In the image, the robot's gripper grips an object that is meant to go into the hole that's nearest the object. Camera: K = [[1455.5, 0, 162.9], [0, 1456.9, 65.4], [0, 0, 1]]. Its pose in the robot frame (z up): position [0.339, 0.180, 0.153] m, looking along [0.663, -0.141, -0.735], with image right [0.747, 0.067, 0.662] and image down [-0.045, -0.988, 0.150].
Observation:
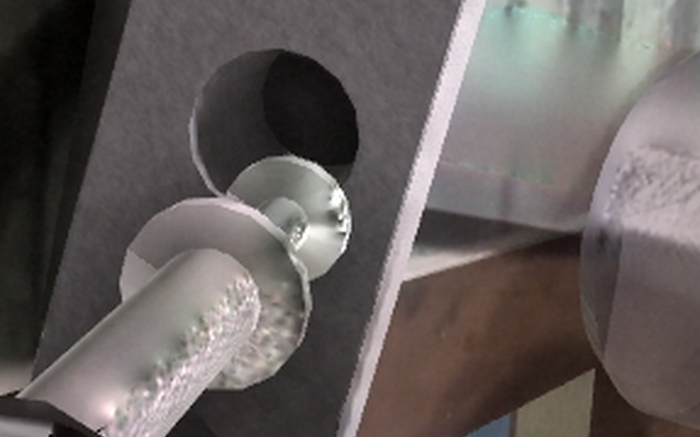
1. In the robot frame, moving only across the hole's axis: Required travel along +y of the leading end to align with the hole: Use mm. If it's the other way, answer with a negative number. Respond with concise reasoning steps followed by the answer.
Move right ≈ -2.2 mm, along [0.56, 0.08, 0.83]
Move toward the bottom of the picture ≈ -5.8 mm, along [0.00, -1.00, 0.10]
y: -2.2 × 0.08 + -5.8 × -1.0 = 5.6 mm
Answer: +5.6
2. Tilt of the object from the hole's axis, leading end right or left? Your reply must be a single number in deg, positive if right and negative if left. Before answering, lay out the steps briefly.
Leading end at (288, 217)
30 mm back along its center line: (148, 361)
If it were straight, that would be at (201, 304)
The difference has a component of 55.3 px left
At about 16.64 px/mm, that's 55.3 / 16.64 = 3.3 mm
Its rear end leans asin(3.3 / 30) = 6° that way, so its leading end points right
Answer: +6
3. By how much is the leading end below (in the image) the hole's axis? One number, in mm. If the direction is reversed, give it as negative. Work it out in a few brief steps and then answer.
Leading end at (288, 217), hole at (273, 134)
Gap along the axis ≈ 5.1 mm
Pushed straight in, it lands at (298, 206)
Its miss has a component of 70.9 px toward the bottom of the picture
Scale that way ≈ 12.23 px/mm
Offset = 70.9 / 12.23 = 5.8 mm
Answer: +5.8
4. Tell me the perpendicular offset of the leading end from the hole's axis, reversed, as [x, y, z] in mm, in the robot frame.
[-1.2, 5.6, -2.3]
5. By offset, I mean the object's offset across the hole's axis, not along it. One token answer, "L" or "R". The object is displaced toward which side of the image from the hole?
R
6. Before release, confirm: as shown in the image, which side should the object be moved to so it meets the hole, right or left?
Left
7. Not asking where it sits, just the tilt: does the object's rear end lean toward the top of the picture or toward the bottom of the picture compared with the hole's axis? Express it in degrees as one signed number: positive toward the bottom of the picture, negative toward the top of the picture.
+7
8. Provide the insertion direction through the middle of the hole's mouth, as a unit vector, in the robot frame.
[0.83, -0.05, -0.55]
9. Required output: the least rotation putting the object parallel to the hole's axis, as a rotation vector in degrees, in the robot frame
[-4, 6, -6]
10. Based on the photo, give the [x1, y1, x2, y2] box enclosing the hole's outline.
[188, 48, 359, 220]
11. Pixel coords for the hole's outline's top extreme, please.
(273, 48)
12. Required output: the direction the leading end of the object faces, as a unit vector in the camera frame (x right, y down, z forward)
[0.35, -0.19, 0.92]
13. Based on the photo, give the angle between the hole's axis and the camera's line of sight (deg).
12°
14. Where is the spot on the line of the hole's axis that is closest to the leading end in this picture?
(261, 142)
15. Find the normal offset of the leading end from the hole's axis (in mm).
6.2 mm
